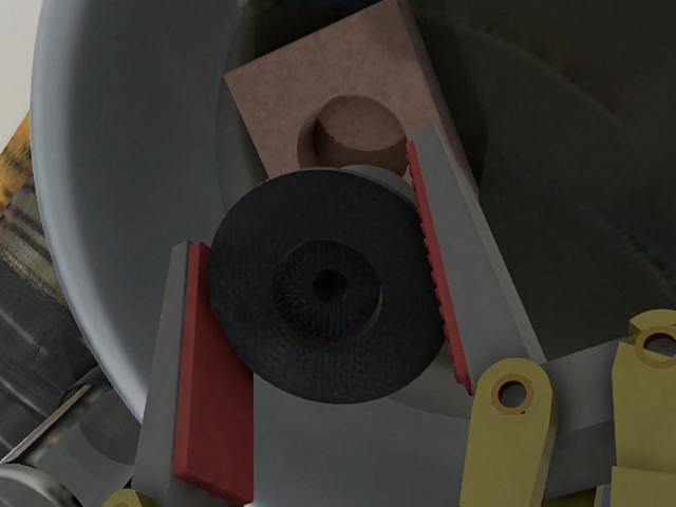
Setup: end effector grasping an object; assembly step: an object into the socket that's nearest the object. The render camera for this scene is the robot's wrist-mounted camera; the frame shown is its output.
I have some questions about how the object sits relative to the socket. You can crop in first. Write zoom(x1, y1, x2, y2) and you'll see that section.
zoom(280, 10, 660, 390)
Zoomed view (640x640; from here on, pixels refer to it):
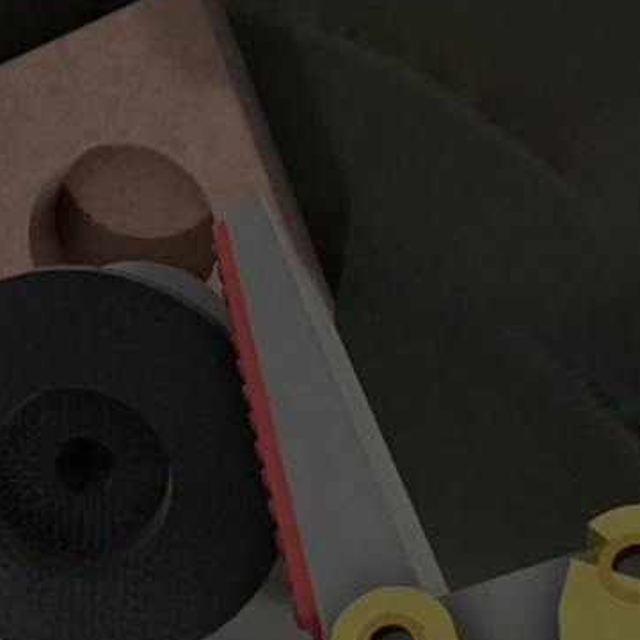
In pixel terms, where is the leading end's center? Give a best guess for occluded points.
(140, 372)
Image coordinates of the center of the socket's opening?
(121, 241)
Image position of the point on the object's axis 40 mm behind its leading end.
(85, 464)
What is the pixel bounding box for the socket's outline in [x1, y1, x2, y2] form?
[28, 143, 217, 334]
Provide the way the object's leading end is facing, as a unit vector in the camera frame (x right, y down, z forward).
[0.21, -0.33, 0.92]
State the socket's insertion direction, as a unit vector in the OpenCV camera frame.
[0.22, -0.33, 0.92]
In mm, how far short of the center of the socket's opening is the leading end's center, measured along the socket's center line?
74.1 mm
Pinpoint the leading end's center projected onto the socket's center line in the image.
(31, 330)
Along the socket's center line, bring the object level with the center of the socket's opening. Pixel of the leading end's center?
(201, 271)
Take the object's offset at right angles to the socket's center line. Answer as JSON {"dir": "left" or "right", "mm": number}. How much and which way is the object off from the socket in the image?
{"dir": "right", "mm": 18.0}
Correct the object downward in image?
No
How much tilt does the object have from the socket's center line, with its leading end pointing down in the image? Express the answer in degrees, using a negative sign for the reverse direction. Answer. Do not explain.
0
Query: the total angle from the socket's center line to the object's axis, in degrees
0 degrees
